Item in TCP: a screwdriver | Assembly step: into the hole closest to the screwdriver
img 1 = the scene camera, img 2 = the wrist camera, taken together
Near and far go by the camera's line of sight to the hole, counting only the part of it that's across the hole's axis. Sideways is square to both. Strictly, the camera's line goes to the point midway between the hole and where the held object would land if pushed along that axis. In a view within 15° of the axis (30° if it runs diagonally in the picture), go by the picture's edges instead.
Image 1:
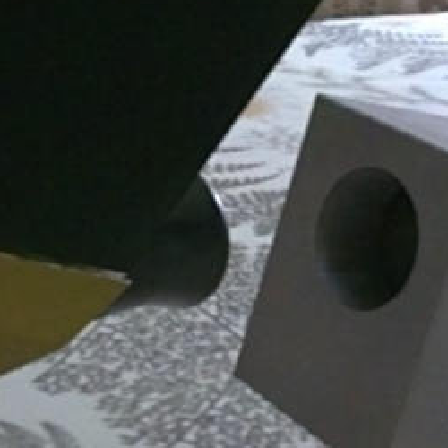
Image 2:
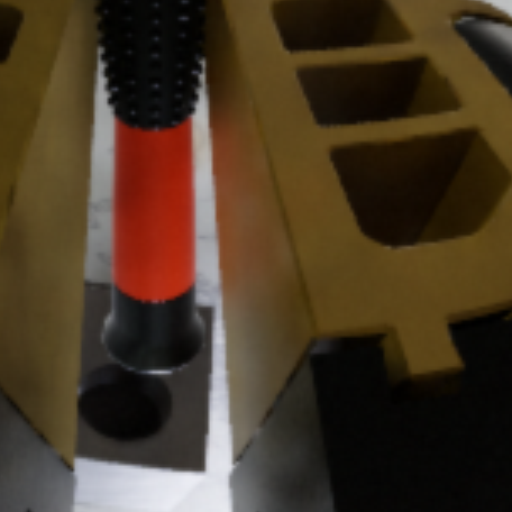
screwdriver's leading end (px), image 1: (181, 231)
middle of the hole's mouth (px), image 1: (364, 238)
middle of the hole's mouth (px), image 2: (124, 400)
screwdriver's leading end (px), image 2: (154, 340)
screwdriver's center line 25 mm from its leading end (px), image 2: (153, 236)
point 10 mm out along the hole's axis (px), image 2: (134, 381)
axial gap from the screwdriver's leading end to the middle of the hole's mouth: 26 mm
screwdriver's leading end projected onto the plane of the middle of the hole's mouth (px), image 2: (126, 397)
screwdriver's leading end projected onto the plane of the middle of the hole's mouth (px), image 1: (361, 244)
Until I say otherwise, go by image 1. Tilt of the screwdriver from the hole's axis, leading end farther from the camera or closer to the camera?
farther
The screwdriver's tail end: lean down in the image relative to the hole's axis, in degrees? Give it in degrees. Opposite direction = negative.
14
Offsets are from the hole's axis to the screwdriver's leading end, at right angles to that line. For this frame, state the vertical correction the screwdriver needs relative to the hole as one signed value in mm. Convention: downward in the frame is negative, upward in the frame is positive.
+1 mm
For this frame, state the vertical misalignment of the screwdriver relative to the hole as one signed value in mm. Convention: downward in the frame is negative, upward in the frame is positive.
-1 mm
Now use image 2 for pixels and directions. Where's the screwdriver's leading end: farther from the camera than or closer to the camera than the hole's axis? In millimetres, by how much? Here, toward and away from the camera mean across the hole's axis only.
1 mm farther
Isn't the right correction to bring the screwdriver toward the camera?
Yes
